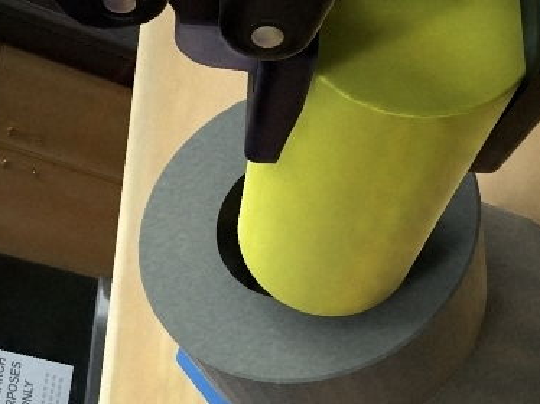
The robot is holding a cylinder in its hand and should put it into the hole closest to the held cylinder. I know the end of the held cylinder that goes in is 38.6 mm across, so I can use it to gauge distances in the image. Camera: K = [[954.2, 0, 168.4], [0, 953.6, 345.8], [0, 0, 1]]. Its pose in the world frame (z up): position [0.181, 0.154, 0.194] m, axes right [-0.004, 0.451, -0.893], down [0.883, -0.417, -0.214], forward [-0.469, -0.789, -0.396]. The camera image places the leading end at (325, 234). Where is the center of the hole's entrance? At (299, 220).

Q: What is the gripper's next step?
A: Tilt the cylinder's rear end 18° to the left and 9° further from the camera, pivoting on its leading end. Shift the cylinder 4.3 mm to the left and 10.7 mm further from the camera. Then slide it straight in.

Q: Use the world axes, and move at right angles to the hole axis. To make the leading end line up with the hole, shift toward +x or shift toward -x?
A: -x

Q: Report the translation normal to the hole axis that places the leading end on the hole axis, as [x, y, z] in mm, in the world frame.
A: [-9.4, -4.3, 5.1]

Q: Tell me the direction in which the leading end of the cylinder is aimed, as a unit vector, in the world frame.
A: [-0.14, -0.89, -0.43]
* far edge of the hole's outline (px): (274, 154)
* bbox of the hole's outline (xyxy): [216, 146, 386, 299]
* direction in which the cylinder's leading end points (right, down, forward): [-0.02, 0.34, 0.94]
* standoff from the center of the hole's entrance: 7.7 mm
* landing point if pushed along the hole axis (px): (331, 250)
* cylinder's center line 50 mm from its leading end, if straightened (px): (273, 92)
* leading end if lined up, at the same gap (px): (292, 203)
